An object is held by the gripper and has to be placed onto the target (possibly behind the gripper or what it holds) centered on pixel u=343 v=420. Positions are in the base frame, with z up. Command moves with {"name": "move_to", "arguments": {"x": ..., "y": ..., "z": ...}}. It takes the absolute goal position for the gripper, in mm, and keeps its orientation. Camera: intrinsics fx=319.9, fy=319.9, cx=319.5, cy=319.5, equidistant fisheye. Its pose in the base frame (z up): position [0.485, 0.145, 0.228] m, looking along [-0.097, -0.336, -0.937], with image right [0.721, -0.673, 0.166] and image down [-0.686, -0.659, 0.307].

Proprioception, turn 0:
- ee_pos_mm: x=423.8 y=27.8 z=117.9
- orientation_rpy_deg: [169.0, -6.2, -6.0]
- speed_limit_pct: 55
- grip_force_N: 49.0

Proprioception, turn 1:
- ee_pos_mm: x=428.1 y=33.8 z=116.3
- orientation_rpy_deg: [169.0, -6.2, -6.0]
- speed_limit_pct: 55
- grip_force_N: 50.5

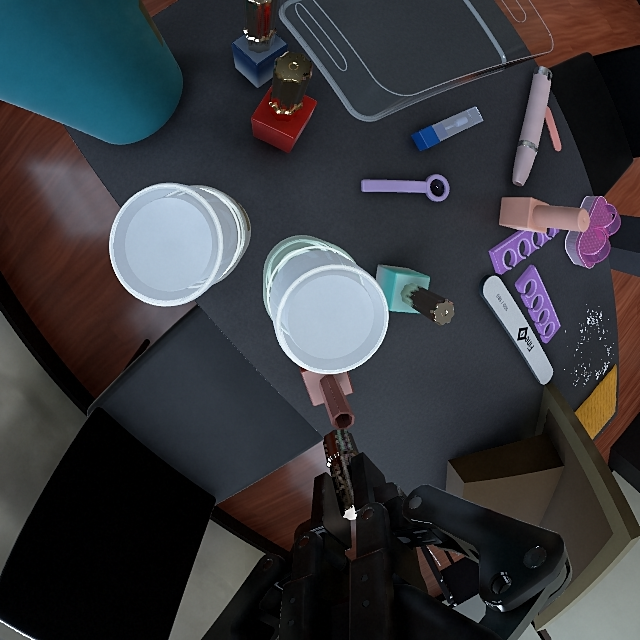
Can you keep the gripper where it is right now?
{"name": "move_to", "arguments": {"x": 428.1, "y": 33.8, "z": 116.3}}
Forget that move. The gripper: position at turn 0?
x=423.8 y=27.8 z=117.9
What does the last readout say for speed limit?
55%
